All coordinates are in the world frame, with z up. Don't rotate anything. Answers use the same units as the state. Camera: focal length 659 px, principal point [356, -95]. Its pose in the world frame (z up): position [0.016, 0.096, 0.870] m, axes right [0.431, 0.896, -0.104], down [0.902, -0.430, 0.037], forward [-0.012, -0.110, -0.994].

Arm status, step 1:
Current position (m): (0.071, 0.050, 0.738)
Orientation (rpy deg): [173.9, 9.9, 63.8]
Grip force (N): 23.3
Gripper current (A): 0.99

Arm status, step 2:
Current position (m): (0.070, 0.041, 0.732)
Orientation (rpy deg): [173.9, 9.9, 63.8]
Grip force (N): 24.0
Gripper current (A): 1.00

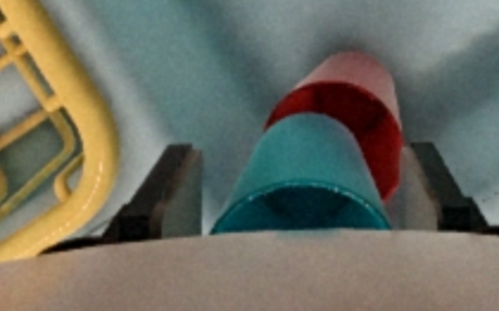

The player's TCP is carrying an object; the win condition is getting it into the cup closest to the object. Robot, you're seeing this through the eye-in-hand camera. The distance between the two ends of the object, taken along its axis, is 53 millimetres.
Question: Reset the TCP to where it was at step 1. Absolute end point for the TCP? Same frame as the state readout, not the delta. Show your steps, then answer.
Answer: Now at (0.070, 0.041, 0.732)
Move by (0.001, 0.009, 0.006)
x: 0.070 + 0.001 = 0.071
y: 0.041 + 0.009 = 0.050
z: 0.732 + 0.006 = 0.738
So: (0.071, 0.050, 0.738)
